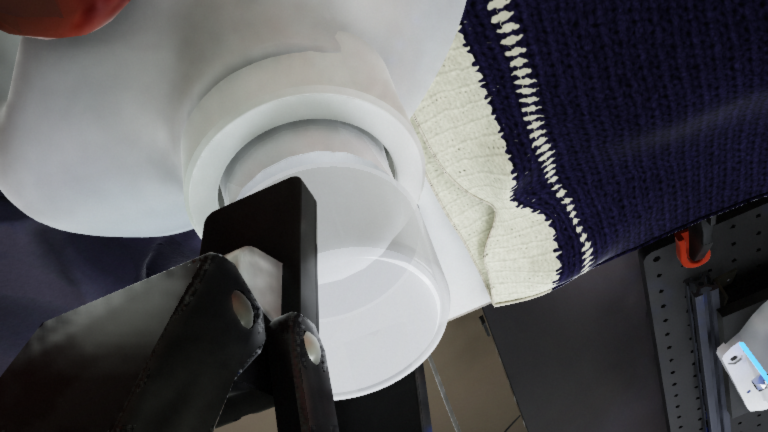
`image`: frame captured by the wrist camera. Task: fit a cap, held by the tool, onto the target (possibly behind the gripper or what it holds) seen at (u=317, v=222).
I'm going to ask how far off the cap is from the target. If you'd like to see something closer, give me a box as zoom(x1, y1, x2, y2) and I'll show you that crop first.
zoom(120, 80, 470, 430)
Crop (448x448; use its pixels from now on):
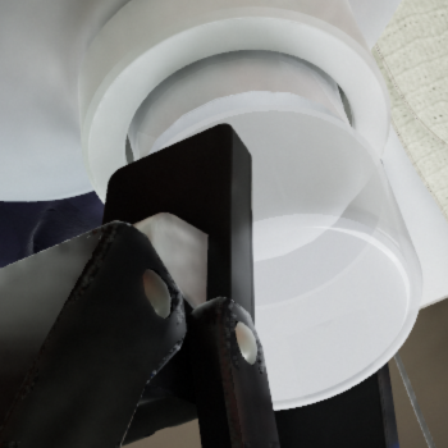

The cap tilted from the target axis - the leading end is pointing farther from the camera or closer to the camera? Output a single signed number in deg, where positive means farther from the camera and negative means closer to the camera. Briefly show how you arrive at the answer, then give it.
If it were straight, the cap would be seen about 43° from end-on
It's seen about 40° from end-on
Its rear end leans 43 - 40 = 3° closer to the camera, so its leading end points farther from the camera
Answer: 3
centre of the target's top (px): (252, 182)
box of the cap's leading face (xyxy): [124, 103, 387, 310]
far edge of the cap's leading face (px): (282, 306)
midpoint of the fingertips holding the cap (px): (254, 247)
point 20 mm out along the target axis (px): (271, 260)
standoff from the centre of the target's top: 8.3 mm
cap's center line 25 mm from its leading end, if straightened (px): (286, 321)
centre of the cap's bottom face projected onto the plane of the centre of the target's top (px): (252, 184)
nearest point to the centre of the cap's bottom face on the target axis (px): (259, 213)
